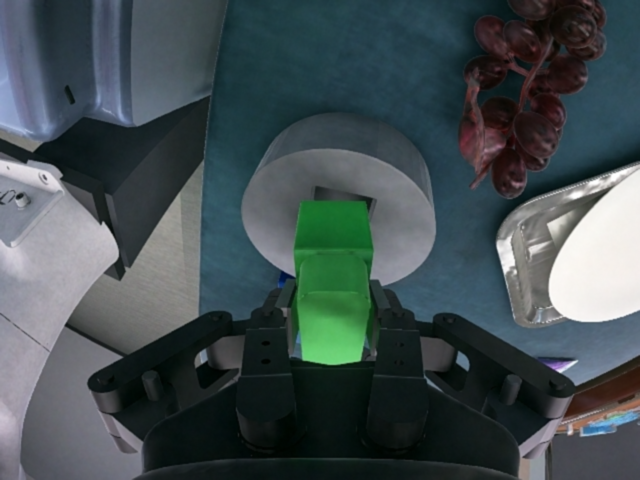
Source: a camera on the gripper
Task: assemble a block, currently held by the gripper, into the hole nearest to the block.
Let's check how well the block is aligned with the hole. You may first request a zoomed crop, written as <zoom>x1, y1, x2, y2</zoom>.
<zoom>240, 130, 520, 410</zoom>
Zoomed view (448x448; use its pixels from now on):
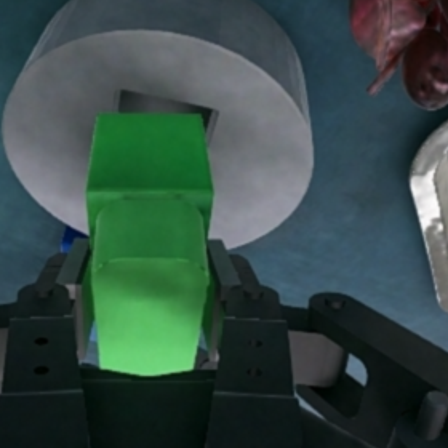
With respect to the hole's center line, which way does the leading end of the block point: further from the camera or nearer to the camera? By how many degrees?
Further, 10°
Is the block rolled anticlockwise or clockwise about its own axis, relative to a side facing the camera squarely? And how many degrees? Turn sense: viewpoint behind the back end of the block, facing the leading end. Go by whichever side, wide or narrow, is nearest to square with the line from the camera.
Clockwise, 1°
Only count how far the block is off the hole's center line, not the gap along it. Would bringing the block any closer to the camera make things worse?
Yes
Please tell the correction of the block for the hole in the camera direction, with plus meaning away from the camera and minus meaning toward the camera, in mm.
+1.6 mm
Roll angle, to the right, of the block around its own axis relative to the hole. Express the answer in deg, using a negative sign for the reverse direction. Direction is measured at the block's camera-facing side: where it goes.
-8
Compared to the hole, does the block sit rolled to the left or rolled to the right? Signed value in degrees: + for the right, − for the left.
-8
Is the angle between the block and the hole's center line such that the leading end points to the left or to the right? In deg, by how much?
Left, 8°
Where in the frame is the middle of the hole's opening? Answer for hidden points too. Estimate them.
(152, 167)
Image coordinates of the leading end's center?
(147, 191)
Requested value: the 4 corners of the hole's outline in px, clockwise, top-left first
(114, 87), (221, 109), (181, 229), (100, 212)
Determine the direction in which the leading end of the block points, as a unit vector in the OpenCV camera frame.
[0.03, -0.64, 0.77]
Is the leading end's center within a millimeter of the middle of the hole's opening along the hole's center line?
No
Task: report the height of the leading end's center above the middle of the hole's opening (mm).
12.7 mm
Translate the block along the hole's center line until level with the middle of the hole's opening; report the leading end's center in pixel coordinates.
(153, 164)
